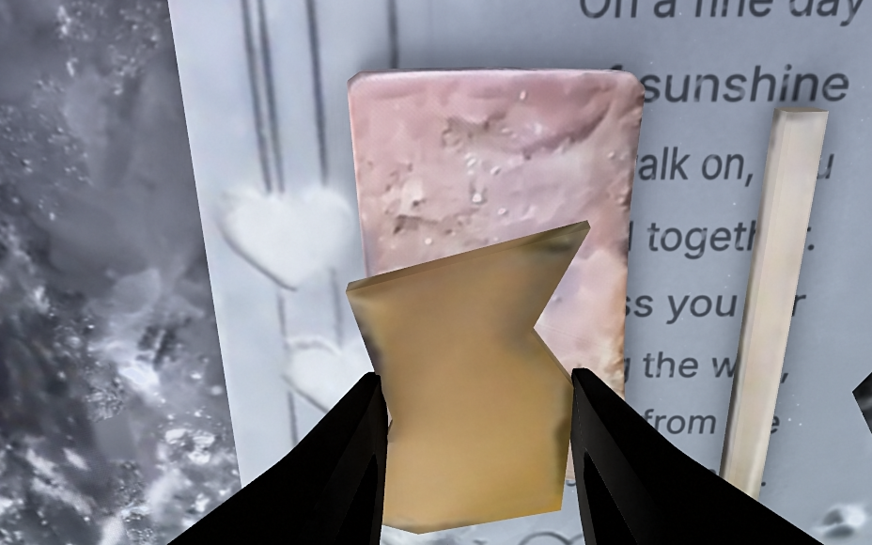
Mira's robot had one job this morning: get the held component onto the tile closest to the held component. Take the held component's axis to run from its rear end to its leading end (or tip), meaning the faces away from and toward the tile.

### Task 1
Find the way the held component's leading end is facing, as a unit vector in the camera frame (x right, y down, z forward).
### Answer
[0.01, -0.45, 0.89]
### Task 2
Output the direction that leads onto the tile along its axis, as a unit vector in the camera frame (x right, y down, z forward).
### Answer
[0.01, -0.34, 0.94]
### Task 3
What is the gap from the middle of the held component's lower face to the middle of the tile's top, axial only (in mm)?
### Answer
39.3 mm
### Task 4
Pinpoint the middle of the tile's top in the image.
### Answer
(501, 302)
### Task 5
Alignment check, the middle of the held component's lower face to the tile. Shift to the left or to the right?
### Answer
right
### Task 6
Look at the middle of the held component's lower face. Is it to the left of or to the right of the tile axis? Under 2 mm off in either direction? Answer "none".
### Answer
left
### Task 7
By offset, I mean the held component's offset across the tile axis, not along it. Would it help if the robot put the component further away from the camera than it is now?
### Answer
Yes
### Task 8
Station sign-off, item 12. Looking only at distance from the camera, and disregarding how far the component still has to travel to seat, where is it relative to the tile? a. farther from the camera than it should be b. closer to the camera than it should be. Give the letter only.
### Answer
b
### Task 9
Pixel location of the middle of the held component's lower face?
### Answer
(459, 391)
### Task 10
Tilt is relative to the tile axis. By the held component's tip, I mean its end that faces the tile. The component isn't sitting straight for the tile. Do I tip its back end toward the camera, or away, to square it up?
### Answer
Toward
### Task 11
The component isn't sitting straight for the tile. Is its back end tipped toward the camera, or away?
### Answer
Away
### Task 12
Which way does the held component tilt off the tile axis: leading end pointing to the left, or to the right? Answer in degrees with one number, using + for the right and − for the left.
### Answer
+1
